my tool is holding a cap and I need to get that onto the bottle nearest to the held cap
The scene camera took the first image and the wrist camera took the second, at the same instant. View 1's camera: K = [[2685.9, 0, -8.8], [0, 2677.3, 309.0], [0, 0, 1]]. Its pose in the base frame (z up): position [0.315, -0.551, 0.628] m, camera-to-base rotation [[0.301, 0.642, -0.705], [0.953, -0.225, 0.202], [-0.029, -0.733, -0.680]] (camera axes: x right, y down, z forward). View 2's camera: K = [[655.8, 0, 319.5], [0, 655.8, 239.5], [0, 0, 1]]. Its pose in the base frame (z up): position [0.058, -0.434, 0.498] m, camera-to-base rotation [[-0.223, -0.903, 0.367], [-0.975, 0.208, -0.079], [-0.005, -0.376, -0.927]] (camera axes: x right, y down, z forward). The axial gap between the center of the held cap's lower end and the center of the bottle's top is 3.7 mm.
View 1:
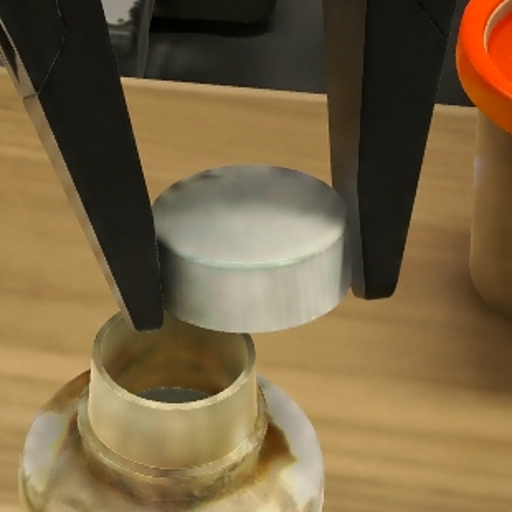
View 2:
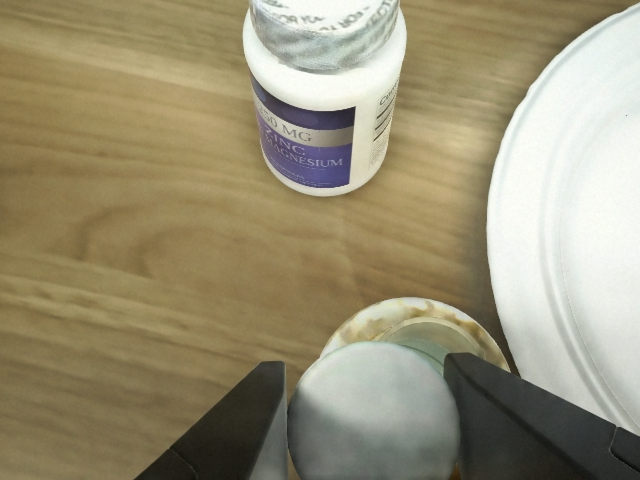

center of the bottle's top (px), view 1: [173, 351]
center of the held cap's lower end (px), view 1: [249, 279]
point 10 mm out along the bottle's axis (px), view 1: [175, 295]
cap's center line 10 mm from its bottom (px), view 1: [248, 216]
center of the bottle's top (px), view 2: [429, 375]
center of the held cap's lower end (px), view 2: [368, 425]
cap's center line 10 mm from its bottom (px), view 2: [373, 429]
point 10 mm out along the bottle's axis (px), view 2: [438, 364]
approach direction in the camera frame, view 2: [0.01, 0.38, 0.93]
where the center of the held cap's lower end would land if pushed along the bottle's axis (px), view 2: [366, 427]
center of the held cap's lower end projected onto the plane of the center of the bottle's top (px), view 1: [248, 299]

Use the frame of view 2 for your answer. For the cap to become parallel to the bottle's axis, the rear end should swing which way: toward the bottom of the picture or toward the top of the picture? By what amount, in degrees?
10 deg up

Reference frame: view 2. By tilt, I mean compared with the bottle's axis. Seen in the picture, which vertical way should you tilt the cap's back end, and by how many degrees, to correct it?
Up, 10°

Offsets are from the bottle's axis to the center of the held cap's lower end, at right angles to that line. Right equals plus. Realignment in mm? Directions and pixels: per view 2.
11.3 mm

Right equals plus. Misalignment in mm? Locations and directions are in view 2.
-11.3 mm

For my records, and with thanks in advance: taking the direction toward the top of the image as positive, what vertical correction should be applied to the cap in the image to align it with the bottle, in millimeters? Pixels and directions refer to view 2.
+8.9 mm

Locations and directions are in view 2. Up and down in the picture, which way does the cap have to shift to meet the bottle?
Up

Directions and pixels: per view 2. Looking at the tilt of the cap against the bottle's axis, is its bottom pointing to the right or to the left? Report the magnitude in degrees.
1 deg left

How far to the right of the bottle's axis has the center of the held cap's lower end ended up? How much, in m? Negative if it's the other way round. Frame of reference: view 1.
0.0097

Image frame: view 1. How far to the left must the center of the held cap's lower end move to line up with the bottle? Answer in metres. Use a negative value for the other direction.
0.0097
